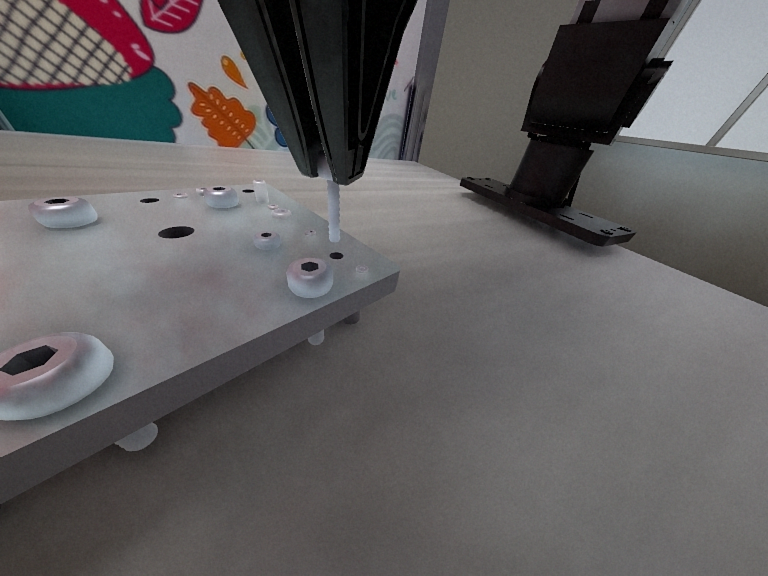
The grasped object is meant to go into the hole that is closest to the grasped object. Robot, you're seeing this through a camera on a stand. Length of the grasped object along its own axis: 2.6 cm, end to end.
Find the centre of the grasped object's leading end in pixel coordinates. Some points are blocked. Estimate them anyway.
(334, 240)
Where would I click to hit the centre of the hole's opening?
(336, 255)
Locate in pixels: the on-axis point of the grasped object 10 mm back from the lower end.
(333, 210)
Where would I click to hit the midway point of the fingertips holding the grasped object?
(334, 168)
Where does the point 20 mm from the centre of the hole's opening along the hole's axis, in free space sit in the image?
(336, 198)
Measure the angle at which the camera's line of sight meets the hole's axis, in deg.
59 degrees
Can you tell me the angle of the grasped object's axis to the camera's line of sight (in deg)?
64 degrees
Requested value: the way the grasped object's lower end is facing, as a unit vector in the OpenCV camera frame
[-0.11, 0.79, 0.60]
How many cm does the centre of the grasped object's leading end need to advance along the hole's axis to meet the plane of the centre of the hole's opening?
0.71 cm
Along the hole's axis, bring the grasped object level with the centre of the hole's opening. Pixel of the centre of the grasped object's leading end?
(334, 258)
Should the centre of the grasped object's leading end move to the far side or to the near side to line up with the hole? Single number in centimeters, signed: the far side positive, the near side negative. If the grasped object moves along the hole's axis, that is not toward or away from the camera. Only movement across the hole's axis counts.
0.20
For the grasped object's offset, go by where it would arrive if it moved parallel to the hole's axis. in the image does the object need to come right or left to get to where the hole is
right
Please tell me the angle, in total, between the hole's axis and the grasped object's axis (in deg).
1 degree
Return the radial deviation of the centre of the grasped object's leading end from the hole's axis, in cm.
0.21 cm
